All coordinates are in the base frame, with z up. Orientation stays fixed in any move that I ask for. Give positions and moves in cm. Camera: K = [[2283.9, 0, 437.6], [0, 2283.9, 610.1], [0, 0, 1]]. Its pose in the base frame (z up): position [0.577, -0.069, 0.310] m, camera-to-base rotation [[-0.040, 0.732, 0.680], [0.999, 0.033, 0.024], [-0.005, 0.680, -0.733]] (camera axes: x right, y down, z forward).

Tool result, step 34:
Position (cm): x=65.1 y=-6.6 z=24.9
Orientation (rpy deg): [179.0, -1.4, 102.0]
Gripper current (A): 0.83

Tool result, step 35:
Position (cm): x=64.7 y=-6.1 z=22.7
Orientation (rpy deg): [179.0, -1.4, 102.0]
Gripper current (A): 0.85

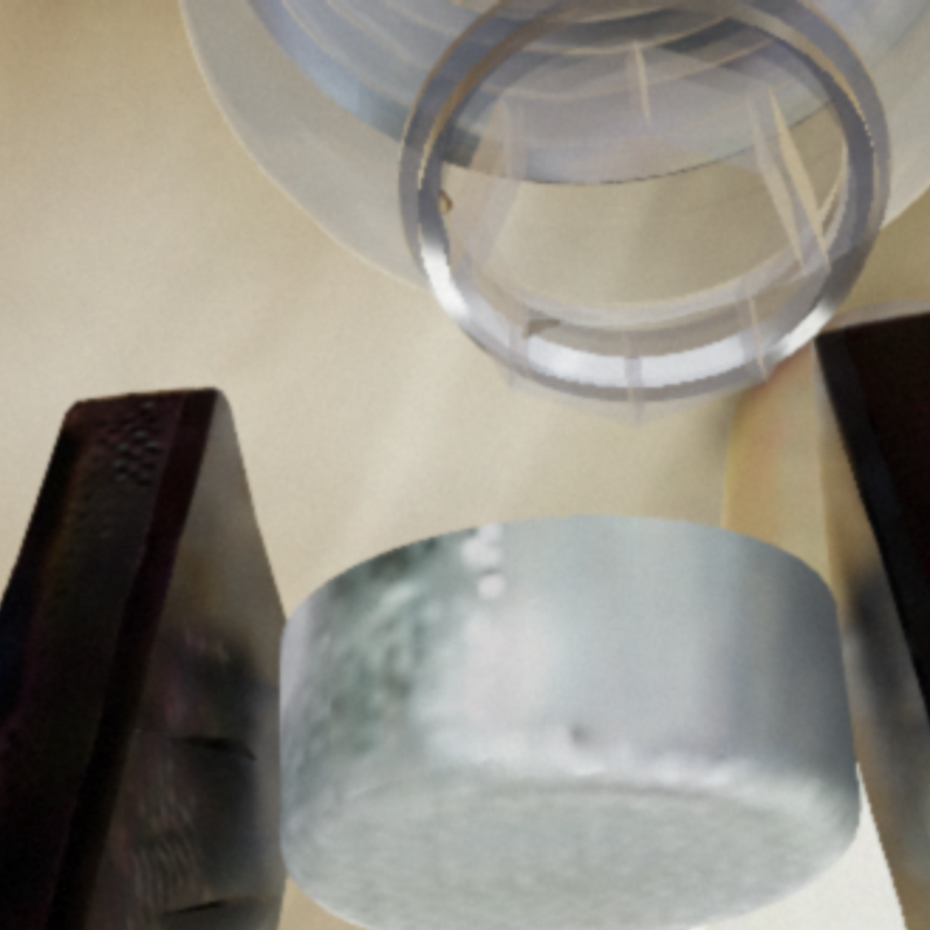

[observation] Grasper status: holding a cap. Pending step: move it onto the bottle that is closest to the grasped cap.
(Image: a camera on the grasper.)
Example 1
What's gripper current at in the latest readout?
0.85 A
